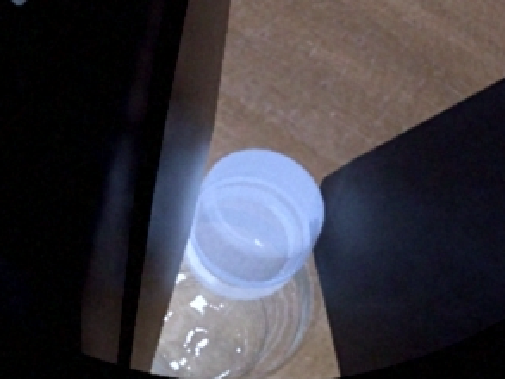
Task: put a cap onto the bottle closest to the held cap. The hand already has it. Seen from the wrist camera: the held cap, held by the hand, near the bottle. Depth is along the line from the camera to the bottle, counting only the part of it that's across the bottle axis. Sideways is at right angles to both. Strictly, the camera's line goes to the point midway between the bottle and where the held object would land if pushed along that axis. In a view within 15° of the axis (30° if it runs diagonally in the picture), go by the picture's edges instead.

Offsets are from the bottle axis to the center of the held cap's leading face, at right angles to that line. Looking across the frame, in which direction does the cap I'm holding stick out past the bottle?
To the right.
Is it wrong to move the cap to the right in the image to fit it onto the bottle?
Yes
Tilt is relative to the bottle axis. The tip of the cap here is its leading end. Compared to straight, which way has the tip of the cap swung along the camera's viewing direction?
Toward the camera
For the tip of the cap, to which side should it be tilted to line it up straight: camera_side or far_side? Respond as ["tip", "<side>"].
["tip", "far_side"]
